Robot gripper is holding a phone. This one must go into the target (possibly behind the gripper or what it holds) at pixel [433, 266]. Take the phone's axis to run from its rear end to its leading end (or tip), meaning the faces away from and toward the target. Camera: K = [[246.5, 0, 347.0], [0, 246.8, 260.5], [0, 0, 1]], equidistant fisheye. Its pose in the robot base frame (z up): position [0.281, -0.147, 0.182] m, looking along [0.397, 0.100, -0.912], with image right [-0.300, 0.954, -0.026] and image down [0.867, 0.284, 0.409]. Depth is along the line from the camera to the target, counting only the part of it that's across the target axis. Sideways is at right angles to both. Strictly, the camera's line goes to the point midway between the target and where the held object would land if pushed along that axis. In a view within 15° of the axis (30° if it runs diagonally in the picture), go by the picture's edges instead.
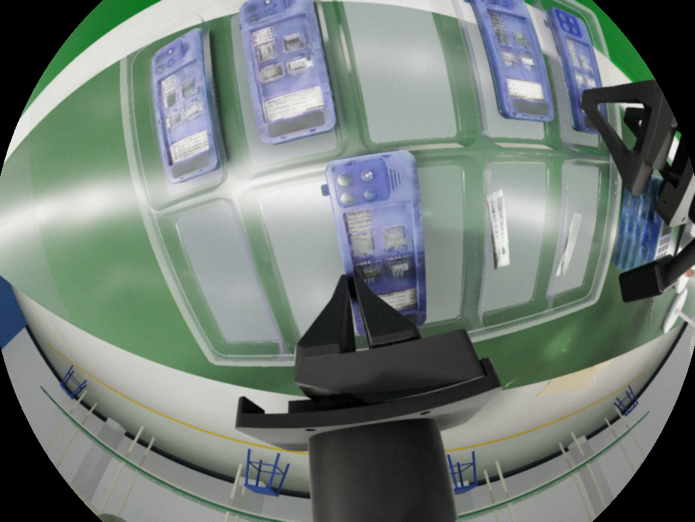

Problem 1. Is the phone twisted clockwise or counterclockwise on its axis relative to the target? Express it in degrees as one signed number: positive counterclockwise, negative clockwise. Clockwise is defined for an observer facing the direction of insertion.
1
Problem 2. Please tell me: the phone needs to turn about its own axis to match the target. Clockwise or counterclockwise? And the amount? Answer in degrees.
clockwise, 1 deg
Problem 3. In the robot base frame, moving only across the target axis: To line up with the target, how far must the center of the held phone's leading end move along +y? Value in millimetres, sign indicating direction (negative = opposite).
45
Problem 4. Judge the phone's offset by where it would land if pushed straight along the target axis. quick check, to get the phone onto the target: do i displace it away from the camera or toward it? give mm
away from the camera, 33 mm
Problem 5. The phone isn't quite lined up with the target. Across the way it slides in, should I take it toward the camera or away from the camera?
away
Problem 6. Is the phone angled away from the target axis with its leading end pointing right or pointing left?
left
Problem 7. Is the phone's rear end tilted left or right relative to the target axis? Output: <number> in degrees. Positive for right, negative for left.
3
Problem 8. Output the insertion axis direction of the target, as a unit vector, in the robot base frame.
[0.00, 0.00, -1.00]
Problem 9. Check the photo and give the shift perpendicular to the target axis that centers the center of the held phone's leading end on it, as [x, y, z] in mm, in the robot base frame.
[0.0, 45.1, 0.0]
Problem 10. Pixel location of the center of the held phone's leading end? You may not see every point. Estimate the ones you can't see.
(377, 249)
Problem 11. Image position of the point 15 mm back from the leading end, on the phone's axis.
(381, 258)
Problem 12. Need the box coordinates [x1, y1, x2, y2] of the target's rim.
[363, 154, 482, 351]
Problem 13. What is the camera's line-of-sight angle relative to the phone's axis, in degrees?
23 deg
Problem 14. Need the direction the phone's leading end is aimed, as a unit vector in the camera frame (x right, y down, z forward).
[-0.03, -0.40, 0.92]
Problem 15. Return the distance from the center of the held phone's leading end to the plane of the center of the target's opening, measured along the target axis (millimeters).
2 mm
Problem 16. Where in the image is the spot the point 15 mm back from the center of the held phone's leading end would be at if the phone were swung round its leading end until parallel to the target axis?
(380, 258)
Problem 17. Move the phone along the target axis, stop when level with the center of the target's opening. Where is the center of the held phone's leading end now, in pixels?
(377, 248)
